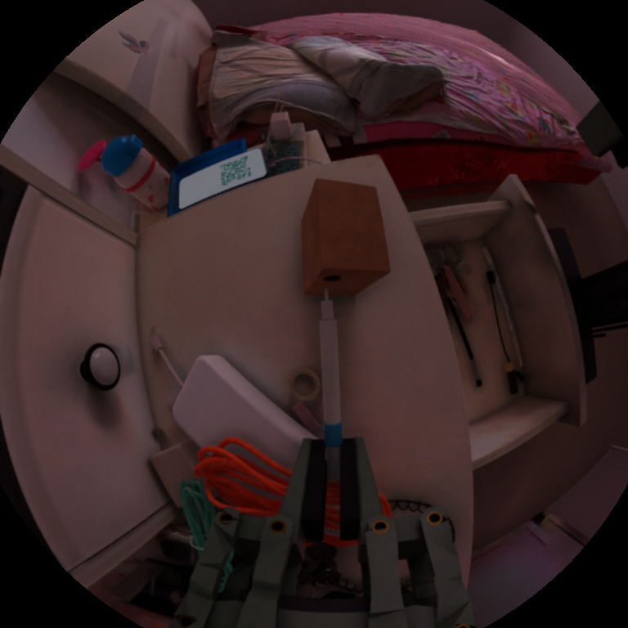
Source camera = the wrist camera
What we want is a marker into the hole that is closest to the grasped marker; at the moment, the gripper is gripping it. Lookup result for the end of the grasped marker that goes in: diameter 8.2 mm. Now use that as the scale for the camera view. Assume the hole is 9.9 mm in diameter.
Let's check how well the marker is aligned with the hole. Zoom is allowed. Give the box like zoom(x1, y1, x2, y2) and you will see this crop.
zoom(270, 240, 370, 340)
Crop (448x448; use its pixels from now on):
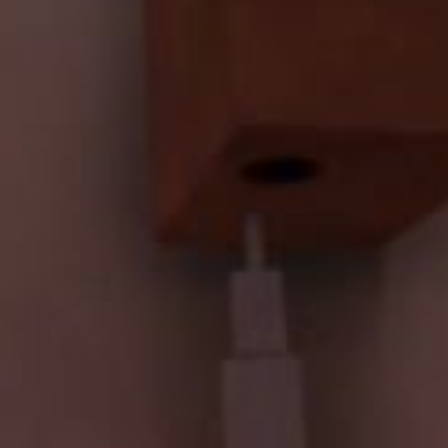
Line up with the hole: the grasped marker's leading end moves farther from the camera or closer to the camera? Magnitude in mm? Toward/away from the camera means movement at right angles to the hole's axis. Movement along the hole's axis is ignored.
Farther, 3.8 mm
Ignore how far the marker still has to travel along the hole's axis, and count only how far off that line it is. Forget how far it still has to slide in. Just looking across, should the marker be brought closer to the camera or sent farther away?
farther away
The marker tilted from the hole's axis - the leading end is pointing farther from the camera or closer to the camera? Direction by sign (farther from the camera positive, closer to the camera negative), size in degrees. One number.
-5
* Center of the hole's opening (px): (281, 171)
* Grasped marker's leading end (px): (253, 215)
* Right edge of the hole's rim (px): (324, 168)
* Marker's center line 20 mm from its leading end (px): (263, 398)
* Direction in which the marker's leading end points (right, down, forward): [-0.05, -1.00, 0.08]
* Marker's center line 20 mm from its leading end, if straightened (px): (263, 397)
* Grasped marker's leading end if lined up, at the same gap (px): (284, 222)
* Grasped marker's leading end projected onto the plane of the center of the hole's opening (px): (250, 163)
